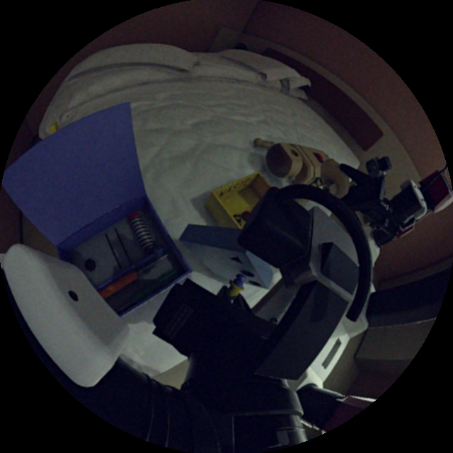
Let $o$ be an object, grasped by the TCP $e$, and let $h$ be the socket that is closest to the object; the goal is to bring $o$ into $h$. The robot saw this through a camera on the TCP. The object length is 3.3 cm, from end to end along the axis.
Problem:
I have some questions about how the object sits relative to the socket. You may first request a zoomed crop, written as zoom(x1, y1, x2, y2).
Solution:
zoom(190, 220, 290, 320)
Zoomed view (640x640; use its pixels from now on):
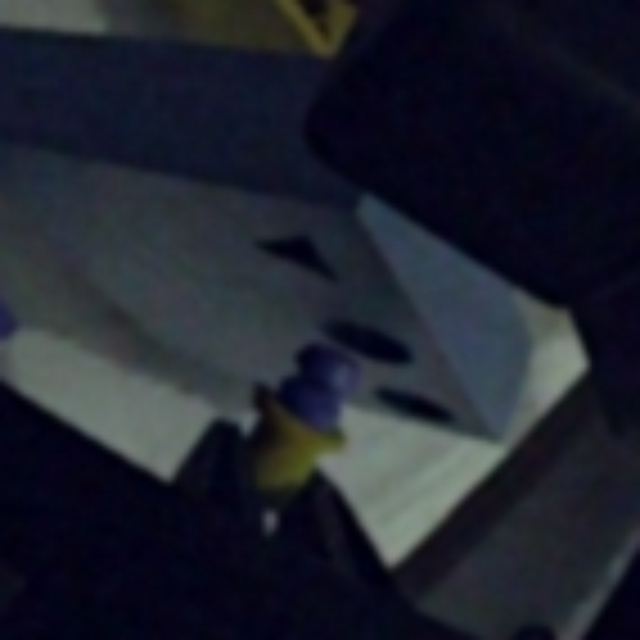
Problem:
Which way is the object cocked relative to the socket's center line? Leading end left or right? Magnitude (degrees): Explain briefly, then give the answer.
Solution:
Leading end at [337, 354]
20 mm back along its center line: [283, 443]
If it were straight, that would be at [296, 452]
The difference has a component of 16.2 px left
At about 5.4 px/mm, that's 16.2 / 5.4 = 3.0 mm
Its tail end leans asin(3.0 / 20) = 9° that way, so its leading end points right
Answer: Right, 9°
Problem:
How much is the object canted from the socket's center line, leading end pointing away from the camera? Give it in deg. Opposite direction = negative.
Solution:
-24
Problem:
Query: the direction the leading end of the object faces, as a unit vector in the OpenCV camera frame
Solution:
[0.49, -0.87, 0.06]
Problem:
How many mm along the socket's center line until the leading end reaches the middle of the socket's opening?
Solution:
6.2 mm
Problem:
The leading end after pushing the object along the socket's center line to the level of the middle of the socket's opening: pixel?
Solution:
[349, 324]
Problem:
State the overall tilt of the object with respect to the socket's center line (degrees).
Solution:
26°
